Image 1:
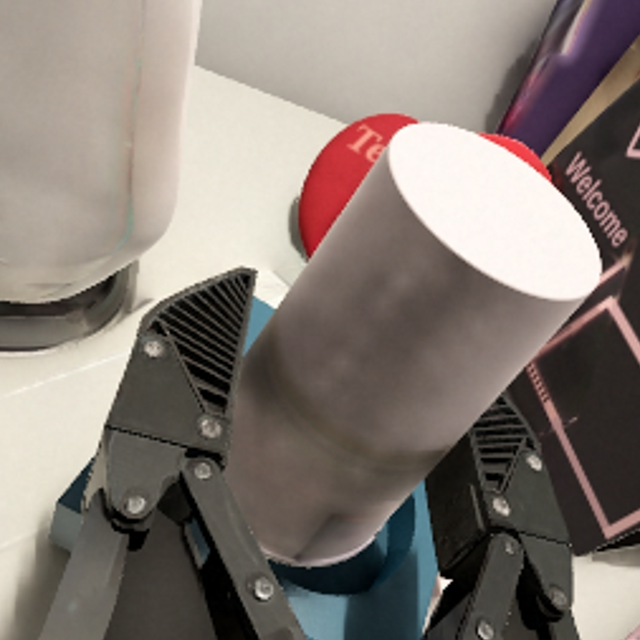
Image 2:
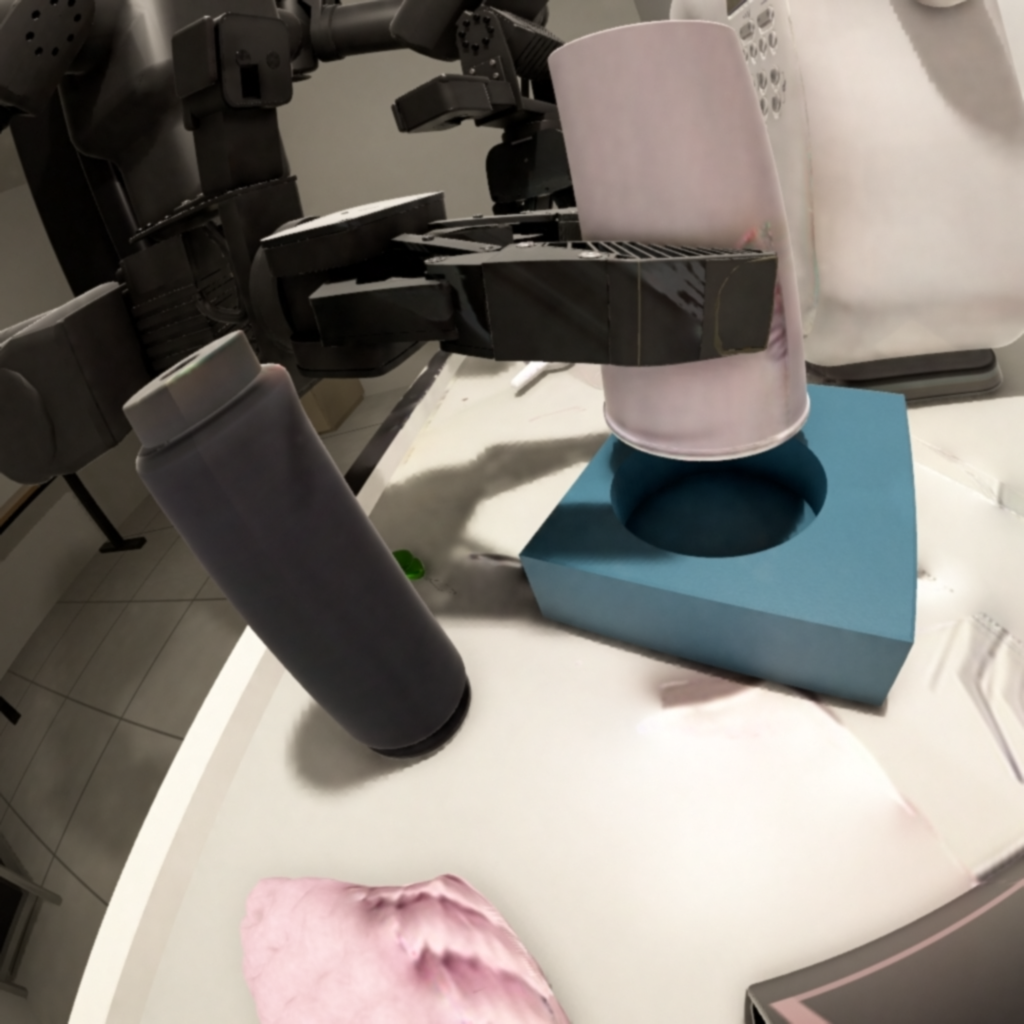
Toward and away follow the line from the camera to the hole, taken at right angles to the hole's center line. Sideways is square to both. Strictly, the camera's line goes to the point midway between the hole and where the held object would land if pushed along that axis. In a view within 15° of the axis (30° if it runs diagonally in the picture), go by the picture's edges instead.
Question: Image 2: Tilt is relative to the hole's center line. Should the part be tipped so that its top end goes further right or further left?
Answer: left
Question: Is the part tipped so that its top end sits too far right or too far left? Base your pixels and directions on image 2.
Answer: right
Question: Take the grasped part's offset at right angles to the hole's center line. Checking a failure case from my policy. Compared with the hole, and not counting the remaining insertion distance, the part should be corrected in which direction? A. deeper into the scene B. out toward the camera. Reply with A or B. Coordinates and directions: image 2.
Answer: B
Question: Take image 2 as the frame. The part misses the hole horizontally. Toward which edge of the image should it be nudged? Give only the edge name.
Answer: right
